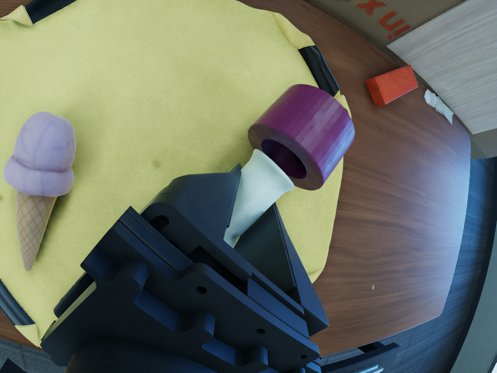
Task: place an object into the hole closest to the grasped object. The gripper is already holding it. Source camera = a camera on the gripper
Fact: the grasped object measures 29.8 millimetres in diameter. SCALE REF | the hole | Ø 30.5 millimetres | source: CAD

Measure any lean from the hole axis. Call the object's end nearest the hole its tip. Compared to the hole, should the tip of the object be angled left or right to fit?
Left.

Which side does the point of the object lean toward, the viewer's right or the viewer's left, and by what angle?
The viewer's right, 5°

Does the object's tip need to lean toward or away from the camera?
It needs to lean away from the camera.
